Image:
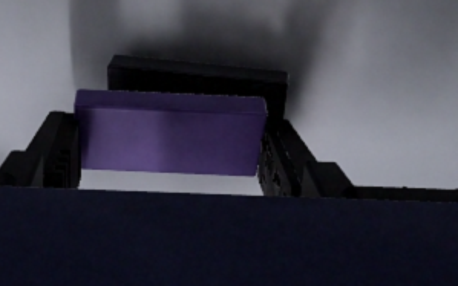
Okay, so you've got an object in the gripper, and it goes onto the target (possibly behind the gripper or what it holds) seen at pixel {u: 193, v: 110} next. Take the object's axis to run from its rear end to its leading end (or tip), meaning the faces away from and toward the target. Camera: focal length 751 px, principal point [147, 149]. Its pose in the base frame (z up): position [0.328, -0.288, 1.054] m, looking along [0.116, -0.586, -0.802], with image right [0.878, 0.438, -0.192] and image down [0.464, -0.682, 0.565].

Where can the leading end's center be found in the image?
[168, 124]

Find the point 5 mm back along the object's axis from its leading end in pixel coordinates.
[168, 138]

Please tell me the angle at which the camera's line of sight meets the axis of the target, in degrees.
32.7°

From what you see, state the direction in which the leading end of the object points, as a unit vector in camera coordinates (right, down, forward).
[0.02, -0.66, 0.75]

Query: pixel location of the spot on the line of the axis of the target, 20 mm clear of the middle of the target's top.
[180, 157]

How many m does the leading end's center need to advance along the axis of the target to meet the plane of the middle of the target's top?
0.0070 m

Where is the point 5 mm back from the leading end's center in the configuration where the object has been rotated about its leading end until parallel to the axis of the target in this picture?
[164, 136]

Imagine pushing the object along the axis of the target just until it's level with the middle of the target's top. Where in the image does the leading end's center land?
[173, 109]

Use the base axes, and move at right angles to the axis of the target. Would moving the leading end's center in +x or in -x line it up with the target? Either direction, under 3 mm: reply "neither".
+x

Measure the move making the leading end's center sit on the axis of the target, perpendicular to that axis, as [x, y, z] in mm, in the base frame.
[4.3, 2.5, 0.0]

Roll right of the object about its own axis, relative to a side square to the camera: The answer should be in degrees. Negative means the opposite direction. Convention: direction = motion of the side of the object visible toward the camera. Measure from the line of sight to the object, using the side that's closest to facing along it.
3.1

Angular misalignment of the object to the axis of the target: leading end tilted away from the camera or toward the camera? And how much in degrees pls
Toward, 4.1°

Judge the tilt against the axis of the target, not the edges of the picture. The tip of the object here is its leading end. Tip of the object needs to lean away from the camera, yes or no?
Yes

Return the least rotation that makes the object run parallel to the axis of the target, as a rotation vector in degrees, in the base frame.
[-1, -11, 0]

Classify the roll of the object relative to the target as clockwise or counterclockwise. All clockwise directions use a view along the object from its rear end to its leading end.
Clockwise

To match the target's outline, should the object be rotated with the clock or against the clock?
against

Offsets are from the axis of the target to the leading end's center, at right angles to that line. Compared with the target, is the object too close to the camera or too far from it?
Too far

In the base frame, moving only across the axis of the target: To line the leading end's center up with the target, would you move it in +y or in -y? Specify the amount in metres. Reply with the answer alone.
+y, 0.0025 m

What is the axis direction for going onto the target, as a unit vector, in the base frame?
[0.00, 0.00, -1.00]

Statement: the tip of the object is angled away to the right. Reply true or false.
false

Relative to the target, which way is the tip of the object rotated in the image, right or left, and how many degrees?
Left, 10.7 degrees
